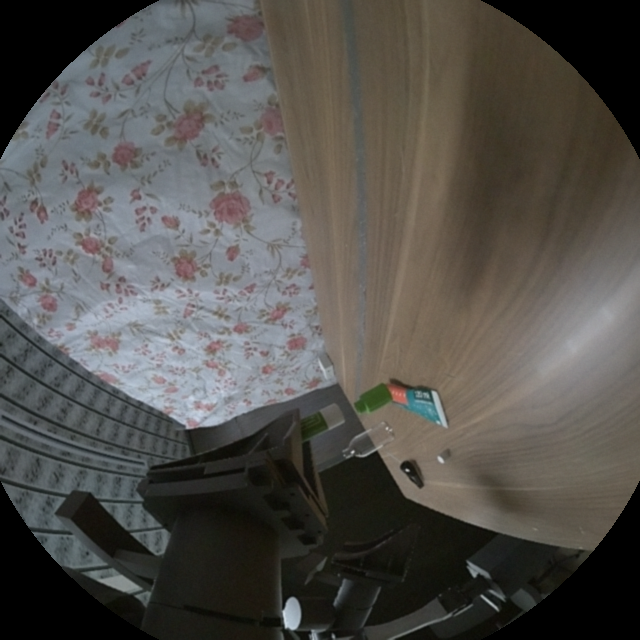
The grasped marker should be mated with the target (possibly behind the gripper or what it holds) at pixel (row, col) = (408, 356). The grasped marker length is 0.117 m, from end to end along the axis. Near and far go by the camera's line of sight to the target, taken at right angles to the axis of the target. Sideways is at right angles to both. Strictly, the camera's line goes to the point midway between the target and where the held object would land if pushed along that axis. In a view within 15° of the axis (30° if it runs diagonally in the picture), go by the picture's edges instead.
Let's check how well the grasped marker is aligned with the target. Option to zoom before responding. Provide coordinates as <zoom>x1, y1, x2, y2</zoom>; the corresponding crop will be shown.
<zoom>280, 350, 380, 450</zoom>
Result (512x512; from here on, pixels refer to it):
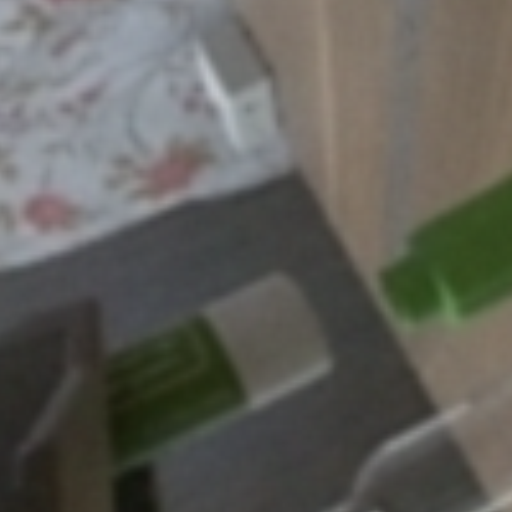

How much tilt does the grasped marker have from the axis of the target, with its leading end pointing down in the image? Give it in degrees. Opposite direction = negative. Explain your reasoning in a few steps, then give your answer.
Leading end at (305, 320)
20 mm back along its center line: (188, 378)
If it were straight, that would be at (188, 378)
The difference has a component of 0.5 px up in the image
At about 6.49 px/mm, that's 0.5 / 6.49 = 0.1 mm
Its tail end leans asin(0.1 / 20) = 0° that way
So: 0

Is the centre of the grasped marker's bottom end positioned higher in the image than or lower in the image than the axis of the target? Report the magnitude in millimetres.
Higher, 3.7 mm

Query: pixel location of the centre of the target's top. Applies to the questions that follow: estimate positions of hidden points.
(393, 301)

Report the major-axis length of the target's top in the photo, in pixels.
70 px

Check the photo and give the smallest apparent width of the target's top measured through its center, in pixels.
10 px

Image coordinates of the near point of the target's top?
(398, 299)

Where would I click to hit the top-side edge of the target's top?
(376, 271)

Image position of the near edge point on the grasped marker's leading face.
(314, 315)

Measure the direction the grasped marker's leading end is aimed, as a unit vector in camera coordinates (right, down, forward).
[0.89, -0.36, 0.27]

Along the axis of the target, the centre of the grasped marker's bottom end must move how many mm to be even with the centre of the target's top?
12.4 mm

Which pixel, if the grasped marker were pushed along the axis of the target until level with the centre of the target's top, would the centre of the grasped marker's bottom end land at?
(377, 283)

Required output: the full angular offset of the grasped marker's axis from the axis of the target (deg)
6 degrees
